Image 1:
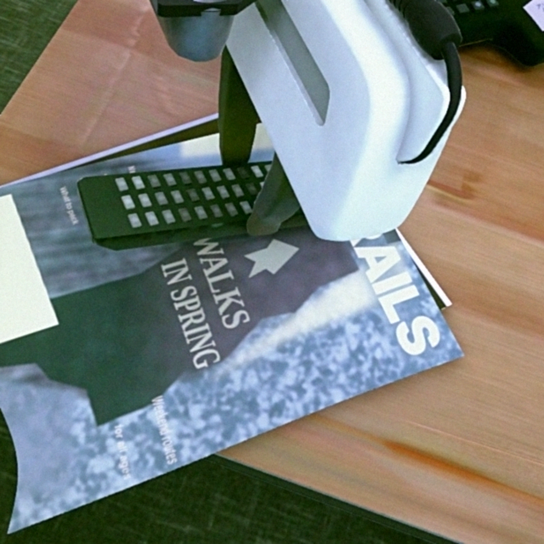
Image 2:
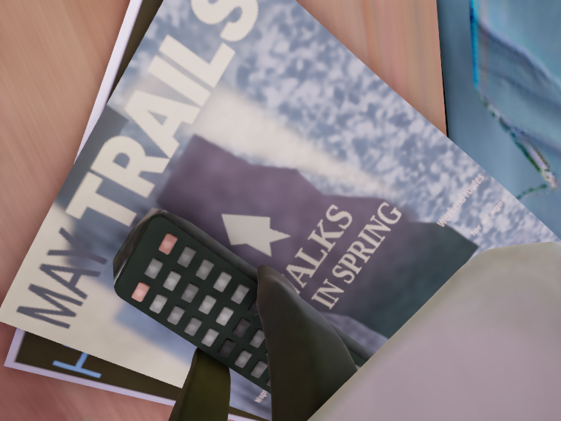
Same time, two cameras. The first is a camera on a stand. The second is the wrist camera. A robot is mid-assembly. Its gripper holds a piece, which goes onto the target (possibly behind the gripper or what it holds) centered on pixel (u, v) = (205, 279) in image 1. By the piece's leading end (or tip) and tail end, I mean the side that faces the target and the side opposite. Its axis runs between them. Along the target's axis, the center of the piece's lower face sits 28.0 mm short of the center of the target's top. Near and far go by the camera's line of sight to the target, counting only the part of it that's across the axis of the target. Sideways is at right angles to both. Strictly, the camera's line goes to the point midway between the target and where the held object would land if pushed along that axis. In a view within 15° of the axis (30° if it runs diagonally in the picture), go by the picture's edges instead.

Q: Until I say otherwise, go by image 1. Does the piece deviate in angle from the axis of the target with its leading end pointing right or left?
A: left

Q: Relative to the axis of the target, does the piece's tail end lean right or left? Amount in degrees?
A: right, 9.8°

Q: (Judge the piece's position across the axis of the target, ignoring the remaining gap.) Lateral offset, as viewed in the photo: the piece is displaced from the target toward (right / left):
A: Right

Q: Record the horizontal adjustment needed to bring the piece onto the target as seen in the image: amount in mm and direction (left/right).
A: 7 mm left

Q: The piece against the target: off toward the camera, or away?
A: away

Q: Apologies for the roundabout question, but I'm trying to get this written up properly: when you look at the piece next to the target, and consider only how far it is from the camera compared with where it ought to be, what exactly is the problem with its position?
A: It's too far from the camera

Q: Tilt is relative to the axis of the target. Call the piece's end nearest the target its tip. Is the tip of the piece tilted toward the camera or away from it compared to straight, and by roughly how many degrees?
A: Toward the camera, 10.4°

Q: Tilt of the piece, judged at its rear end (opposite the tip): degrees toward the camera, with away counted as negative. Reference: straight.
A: -10.4°

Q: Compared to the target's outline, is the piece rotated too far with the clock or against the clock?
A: with

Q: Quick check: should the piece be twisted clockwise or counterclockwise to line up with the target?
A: counterclockwise

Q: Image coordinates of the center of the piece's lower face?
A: [218, 211]

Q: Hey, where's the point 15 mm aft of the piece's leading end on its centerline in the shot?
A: [223, 196]

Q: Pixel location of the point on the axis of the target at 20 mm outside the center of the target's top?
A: [205, 267]

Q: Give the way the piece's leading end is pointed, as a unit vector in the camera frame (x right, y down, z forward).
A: [-0.28, 0.52, 0.81]

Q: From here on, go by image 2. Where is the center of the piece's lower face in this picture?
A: [273, 324]

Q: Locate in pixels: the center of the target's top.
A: [319, 268]

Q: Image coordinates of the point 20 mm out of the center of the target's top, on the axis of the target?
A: [331, 285]

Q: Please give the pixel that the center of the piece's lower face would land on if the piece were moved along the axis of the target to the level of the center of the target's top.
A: [263, 296]

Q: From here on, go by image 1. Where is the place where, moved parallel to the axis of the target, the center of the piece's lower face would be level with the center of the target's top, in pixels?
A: [217, 230]

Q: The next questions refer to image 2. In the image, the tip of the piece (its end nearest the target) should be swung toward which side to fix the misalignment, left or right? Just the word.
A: left

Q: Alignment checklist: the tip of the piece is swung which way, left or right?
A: right
